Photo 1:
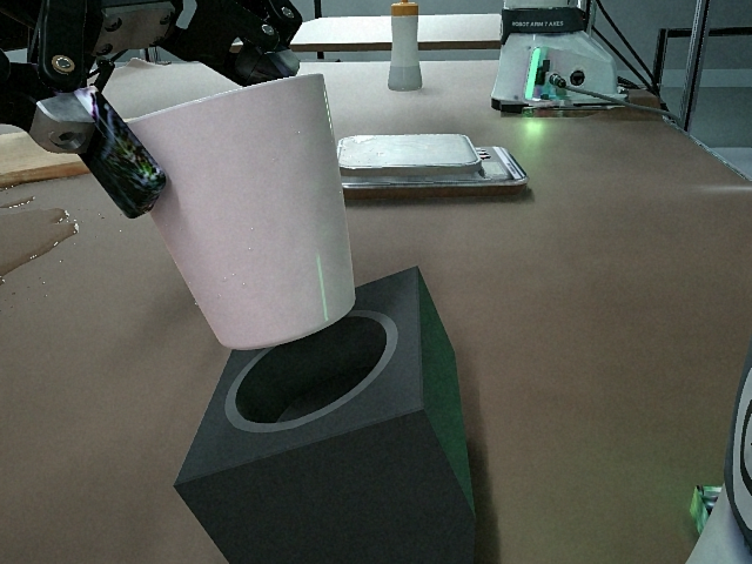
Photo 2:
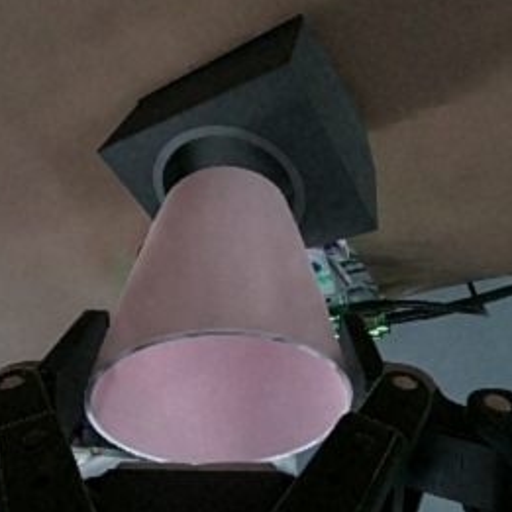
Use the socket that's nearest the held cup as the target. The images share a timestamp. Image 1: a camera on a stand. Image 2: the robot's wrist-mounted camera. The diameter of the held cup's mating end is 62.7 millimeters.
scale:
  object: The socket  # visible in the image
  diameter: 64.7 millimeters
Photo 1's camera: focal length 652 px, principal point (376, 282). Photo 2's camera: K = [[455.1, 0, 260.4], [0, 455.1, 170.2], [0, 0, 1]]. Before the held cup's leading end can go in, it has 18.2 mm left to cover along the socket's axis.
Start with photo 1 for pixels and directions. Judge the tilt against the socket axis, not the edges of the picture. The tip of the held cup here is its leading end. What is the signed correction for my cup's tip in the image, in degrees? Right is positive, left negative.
10°
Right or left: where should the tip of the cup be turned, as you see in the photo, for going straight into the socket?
right
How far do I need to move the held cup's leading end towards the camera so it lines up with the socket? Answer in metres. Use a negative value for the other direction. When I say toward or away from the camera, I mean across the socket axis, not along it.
0.005
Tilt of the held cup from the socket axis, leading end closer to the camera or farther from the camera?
closer
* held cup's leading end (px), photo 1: (289, 322)
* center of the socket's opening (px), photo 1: (310, 365)
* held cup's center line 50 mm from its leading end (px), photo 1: (249, 196)
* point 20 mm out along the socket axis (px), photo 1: (288, 324)
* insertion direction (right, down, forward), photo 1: [0.39, 0.83, 0.40]
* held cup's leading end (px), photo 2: (226, 214)
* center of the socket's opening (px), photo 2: (227, 194)
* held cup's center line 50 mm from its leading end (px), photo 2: (223, 310)
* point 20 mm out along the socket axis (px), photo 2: (216, 222)
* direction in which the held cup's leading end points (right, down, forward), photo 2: [-0.05, -0.59, 0.81]
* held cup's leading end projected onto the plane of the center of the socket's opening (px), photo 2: (235, 189)
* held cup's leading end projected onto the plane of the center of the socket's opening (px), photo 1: (309, 359)
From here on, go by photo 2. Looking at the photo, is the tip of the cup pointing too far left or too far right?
It's pointing too far left.
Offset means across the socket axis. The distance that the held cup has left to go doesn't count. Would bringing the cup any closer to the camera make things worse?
Yes
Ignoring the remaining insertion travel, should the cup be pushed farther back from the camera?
Yes.
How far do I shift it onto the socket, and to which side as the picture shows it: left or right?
3 mm to the left
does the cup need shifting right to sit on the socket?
no
